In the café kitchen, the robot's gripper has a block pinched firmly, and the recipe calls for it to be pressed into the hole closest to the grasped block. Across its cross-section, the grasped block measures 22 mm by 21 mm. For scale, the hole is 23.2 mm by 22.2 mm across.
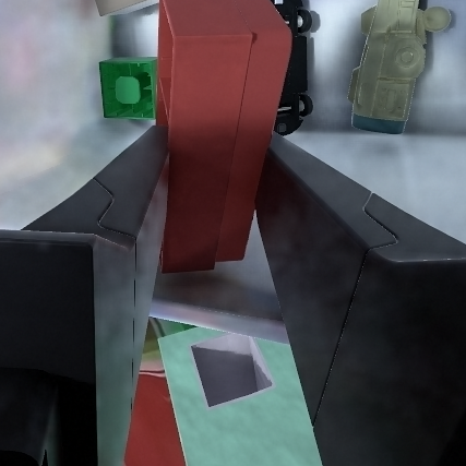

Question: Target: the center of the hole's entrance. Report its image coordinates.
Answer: (229, 365)
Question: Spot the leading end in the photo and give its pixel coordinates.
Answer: (195, 236)
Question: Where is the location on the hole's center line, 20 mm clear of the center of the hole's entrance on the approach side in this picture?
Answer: (222, 327)
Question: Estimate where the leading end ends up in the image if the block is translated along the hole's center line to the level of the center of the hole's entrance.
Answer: (224, 385)
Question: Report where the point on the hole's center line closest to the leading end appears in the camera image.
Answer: (203, 217)
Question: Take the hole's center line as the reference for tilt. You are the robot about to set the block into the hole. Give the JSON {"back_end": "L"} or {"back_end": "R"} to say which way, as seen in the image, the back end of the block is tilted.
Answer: {"back_end": "R"}
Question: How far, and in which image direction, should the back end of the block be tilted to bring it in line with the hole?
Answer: 11° to the left
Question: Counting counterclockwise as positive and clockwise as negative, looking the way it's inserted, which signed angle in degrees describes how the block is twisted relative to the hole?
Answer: -6°
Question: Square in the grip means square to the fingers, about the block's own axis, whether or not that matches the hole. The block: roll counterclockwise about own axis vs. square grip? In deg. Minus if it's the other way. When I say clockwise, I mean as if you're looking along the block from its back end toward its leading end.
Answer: +8
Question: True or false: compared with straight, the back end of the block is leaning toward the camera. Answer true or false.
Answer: true
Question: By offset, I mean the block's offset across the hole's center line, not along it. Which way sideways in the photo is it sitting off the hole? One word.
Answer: left
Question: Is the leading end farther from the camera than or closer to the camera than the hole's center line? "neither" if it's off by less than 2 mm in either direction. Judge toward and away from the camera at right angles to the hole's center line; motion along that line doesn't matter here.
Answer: closer
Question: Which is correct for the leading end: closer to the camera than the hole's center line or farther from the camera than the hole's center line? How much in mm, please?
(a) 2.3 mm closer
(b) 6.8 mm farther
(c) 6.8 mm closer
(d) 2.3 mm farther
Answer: c
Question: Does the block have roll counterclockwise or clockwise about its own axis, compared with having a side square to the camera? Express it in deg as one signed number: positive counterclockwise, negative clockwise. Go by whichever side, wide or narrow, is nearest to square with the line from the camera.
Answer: +15
